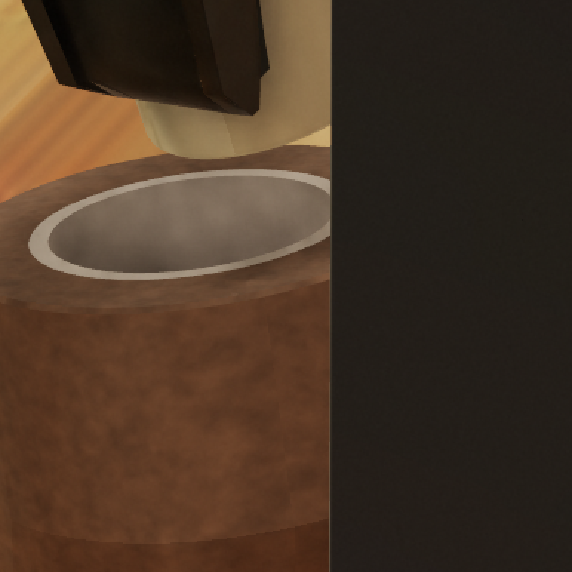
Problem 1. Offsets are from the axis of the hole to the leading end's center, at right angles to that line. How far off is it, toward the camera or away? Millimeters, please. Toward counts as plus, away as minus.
+8 mm
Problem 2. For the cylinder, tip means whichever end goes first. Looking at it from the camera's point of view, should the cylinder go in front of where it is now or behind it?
behind
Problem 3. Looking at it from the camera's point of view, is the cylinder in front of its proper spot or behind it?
front
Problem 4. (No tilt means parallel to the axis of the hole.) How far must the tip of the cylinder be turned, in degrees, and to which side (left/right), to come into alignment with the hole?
9 degrees, left
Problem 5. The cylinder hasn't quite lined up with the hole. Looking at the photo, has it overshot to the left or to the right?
It has overshot to the right.
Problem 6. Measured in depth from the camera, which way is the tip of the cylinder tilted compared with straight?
Away from the camera
